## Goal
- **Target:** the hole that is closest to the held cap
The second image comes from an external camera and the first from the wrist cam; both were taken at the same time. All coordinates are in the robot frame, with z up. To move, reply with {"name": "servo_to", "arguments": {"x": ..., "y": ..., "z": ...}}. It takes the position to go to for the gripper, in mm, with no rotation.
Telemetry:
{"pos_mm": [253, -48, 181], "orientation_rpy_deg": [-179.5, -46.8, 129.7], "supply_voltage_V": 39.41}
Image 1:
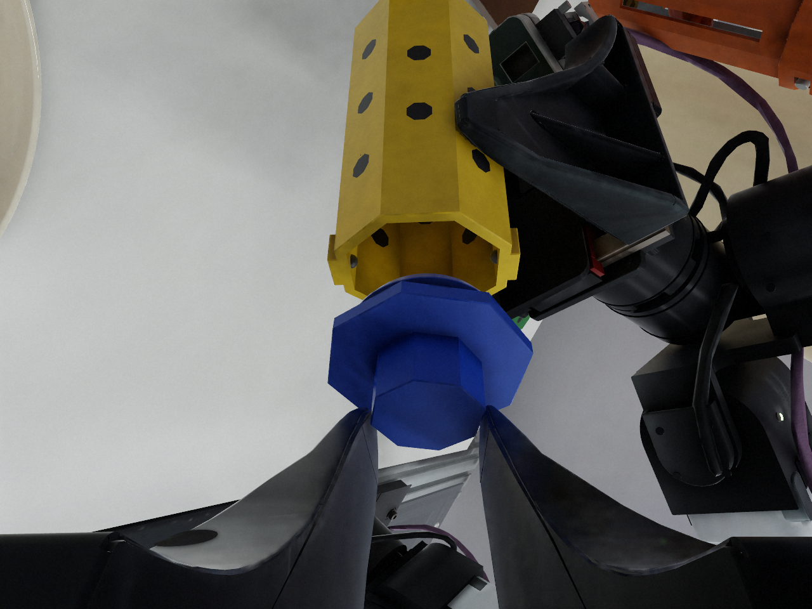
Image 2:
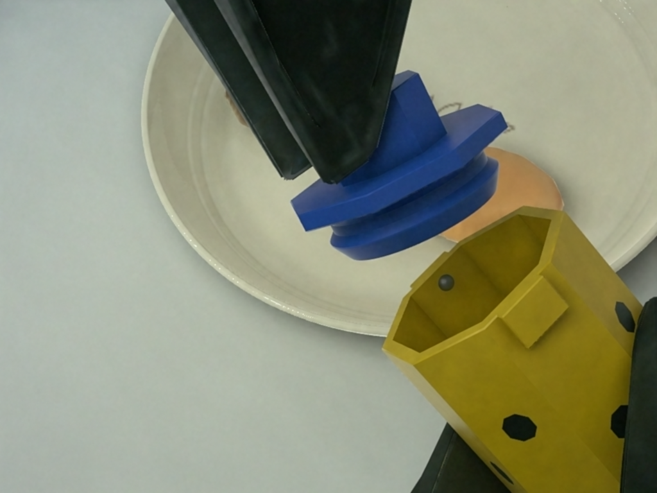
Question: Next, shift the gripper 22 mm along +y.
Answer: {"name": "servo_to", "arguments": {"x": 253, "y": -26, "z": 181}}
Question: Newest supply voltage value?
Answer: 39.41 V
